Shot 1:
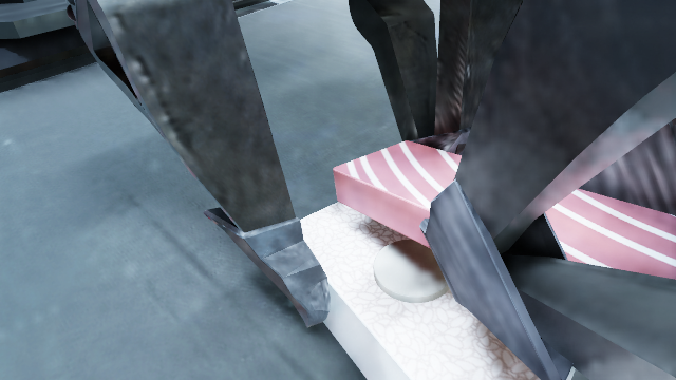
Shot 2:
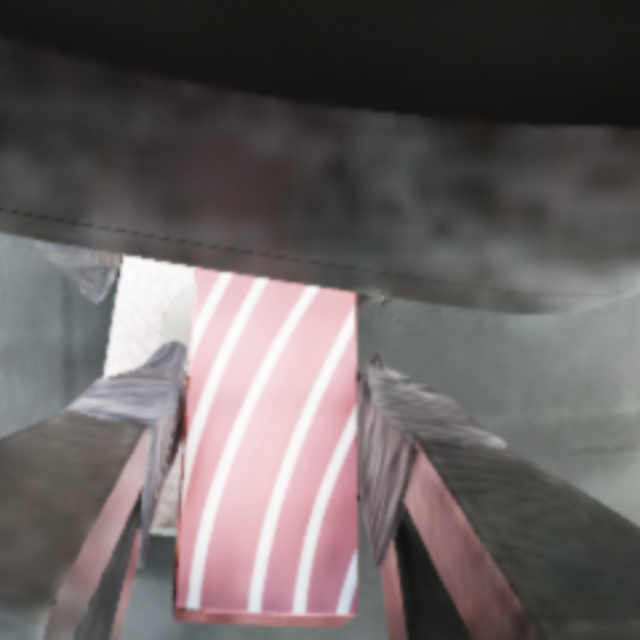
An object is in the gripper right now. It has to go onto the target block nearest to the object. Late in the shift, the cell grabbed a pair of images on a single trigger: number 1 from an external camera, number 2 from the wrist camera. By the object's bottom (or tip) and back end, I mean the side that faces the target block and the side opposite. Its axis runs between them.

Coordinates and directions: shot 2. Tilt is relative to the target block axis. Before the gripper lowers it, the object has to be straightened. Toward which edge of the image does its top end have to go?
Left
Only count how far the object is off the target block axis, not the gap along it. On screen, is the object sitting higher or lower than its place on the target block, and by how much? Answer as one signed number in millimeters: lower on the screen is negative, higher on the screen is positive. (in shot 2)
-12.3 mm
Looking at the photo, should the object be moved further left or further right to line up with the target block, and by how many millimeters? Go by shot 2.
Further left, 8.2 mm
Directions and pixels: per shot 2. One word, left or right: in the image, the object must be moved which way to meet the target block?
left
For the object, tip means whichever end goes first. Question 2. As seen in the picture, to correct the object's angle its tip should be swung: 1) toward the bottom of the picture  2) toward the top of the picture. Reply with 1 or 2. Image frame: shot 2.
2
